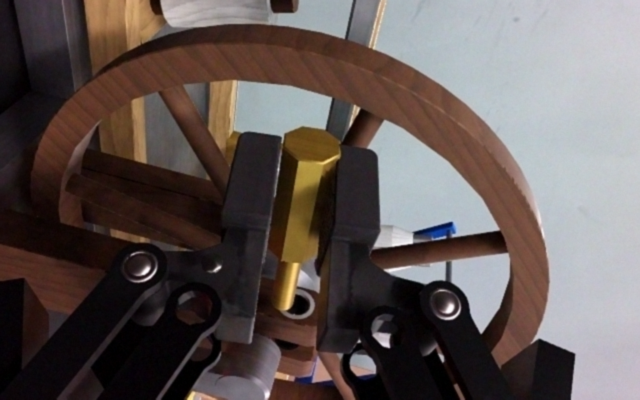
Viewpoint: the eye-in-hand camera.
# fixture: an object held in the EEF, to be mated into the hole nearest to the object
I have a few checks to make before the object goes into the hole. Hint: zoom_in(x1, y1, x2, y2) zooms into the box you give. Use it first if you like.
zoom_in(210, 210, 360, 360)
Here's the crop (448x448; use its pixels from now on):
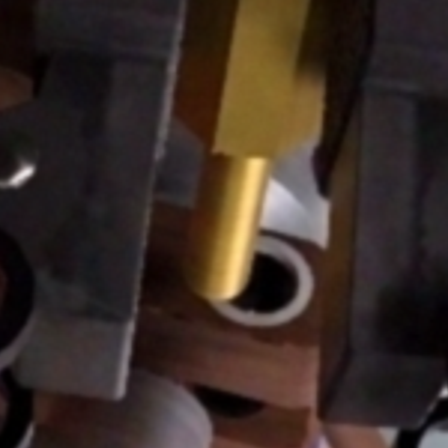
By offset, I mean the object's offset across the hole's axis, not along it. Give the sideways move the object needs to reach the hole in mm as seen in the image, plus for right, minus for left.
+3.2 mm
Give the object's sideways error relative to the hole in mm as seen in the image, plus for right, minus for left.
-3.2 mm
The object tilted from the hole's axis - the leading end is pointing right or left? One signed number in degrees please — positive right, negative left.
-1
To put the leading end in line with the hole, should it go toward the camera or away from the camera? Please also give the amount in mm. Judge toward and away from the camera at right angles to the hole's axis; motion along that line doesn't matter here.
Away, 3.2 mm
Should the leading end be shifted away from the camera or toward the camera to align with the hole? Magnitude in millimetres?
Away, 3.2 mm
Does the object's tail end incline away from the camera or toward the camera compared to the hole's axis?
Toward
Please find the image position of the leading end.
(214, 279)
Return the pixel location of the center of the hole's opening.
(256, 280)
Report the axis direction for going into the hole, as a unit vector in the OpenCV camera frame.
[-0.14, 0.75, 0.65]
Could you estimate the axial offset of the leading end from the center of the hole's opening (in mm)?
3.2 mm
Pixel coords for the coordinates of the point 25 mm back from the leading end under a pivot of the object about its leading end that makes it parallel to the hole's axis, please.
(251, 44)
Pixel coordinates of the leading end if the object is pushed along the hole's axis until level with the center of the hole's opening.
(210, 305)
